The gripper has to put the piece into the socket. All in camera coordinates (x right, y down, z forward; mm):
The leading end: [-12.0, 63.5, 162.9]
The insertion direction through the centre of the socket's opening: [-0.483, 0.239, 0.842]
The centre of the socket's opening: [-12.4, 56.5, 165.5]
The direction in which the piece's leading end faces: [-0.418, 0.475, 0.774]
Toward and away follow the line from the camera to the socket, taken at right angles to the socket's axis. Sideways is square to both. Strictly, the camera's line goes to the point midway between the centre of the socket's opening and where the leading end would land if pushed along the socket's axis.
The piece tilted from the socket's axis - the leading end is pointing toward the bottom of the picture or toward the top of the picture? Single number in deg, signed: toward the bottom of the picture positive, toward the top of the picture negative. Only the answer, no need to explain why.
+13

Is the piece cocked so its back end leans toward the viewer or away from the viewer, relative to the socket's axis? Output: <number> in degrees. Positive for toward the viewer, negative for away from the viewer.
+6

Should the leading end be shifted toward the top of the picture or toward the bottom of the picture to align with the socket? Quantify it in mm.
7.3 mm up
